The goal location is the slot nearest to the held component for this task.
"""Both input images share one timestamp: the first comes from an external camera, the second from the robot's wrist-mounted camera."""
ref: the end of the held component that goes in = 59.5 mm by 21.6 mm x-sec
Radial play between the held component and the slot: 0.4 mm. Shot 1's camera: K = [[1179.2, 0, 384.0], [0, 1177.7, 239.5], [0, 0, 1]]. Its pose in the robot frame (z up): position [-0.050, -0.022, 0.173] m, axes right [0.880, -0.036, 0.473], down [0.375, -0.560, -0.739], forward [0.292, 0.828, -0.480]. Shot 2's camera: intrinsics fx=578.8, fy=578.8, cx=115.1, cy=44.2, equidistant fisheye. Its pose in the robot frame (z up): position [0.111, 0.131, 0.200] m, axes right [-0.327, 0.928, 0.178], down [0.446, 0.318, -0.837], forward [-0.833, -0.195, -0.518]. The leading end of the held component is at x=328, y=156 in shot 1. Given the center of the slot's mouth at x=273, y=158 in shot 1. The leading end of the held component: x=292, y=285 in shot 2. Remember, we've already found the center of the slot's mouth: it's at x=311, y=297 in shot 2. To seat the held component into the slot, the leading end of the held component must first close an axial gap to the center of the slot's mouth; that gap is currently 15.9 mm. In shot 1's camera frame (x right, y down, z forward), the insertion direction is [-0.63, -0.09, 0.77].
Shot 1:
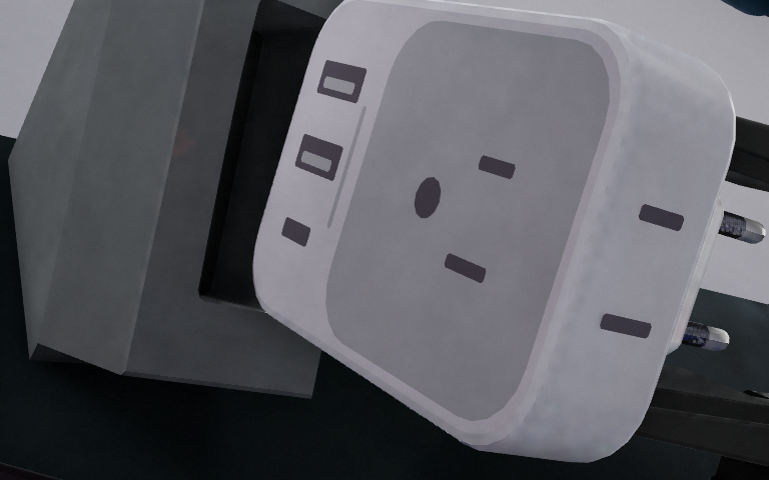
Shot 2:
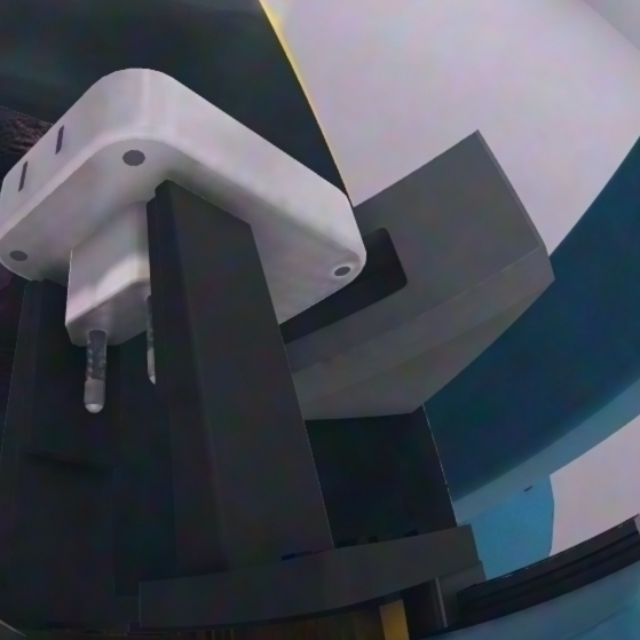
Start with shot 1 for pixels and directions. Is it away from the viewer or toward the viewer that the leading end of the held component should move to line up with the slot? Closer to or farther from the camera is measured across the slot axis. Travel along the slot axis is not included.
Toward
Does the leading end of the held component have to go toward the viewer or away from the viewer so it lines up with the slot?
Toward
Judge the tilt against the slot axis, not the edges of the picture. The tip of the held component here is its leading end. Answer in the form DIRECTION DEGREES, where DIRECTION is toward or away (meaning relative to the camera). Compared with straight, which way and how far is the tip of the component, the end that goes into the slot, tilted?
away 8
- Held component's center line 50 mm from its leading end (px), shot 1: x=483, y=213
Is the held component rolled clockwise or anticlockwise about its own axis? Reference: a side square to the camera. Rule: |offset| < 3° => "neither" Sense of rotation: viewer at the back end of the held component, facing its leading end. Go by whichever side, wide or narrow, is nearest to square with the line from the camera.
Anticlockwise
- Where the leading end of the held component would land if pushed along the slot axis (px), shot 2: x=316, y=299
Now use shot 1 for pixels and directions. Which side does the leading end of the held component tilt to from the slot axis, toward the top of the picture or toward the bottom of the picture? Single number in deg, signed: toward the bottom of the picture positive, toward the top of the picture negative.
-8
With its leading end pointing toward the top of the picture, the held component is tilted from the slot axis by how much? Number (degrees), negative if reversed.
8
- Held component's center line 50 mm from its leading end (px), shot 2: x=163, y=223
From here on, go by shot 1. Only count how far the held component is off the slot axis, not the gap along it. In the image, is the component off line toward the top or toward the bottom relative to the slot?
Toward the top
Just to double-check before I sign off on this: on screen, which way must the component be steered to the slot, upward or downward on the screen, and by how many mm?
Downward, 1 mm
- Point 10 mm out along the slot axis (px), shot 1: x=303, y=160
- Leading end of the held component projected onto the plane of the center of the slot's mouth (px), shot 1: x=280, y=153
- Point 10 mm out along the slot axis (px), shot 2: x=296, y=289
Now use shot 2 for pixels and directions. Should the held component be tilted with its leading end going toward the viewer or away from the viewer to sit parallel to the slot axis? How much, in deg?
Away, 11°
